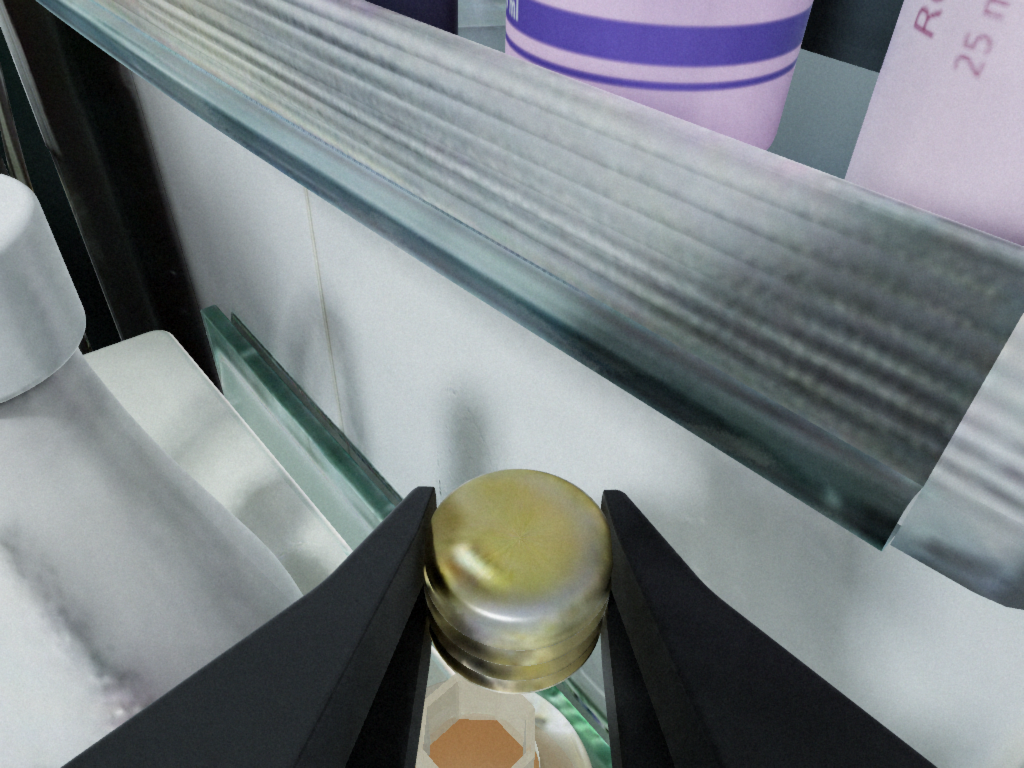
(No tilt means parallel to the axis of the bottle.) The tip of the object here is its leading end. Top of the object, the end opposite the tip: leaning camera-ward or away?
Camera-ward
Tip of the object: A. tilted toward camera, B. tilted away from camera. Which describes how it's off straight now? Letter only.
B
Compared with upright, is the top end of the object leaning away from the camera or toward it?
toward
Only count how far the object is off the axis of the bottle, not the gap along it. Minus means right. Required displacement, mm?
5.5 mm
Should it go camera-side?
Yes.
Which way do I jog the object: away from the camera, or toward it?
toward
